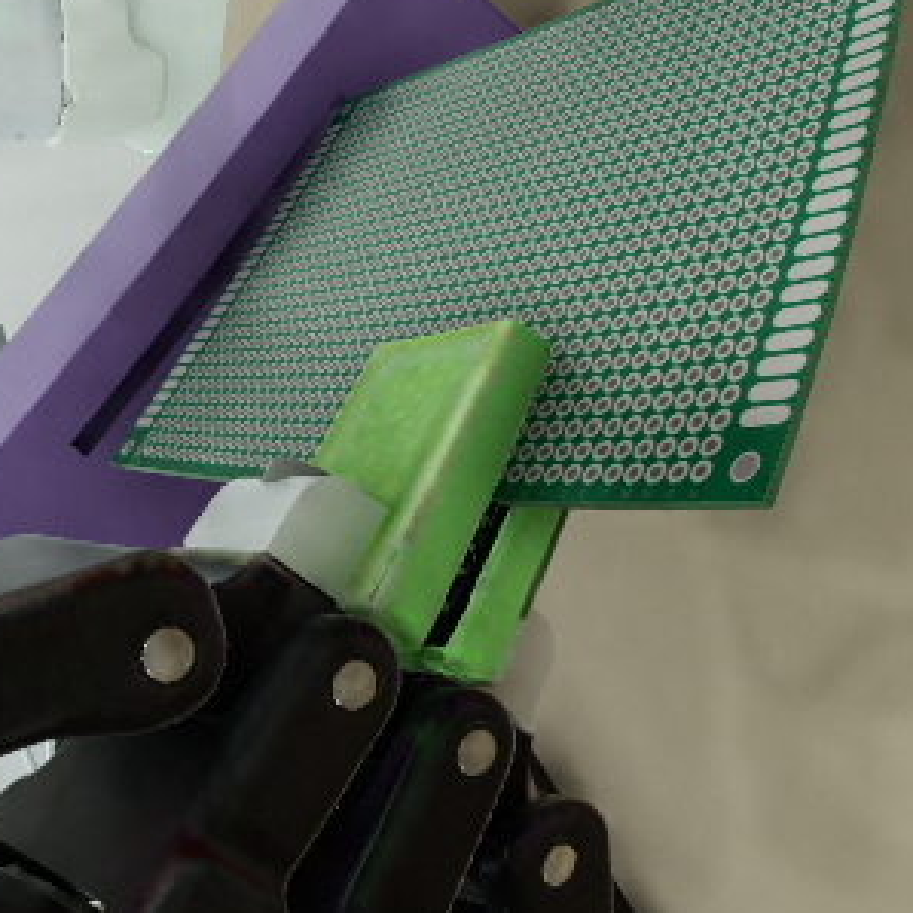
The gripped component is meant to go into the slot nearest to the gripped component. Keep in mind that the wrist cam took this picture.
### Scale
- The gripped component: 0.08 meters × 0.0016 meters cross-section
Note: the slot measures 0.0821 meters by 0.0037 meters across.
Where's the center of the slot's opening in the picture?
(219, 271)
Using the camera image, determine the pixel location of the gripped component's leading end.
(240, 272)
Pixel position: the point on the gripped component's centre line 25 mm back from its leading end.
(324, 258)
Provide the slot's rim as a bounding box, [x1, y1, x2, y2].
[69, 91, 354, 457]
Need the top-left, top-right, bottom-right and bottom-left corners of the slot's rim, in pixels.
(340, 91), (354, 103), (85, 457), (69, 445)
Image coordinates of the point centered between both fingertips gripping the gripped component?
(494, 351)
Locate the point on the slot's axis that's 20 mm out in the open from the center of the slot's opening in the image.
(258, 274)
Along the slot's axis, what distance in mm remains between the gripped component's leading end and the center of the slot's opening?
11.5 mm
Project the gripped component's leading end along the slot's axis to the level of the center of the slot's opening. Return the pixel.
(218, 270)
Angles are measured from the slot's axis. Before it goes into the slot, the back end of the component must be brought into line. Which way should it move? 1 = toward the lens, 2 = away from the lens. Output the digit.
1
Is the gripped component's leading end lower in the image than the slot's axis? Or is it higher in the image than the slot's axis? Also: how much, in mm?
0.0 mm
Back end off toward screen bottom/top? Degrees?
Toward screen top, 7.8°
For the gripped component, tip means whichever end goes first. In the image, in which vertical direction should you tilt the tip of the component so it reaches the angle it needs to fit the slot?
Up
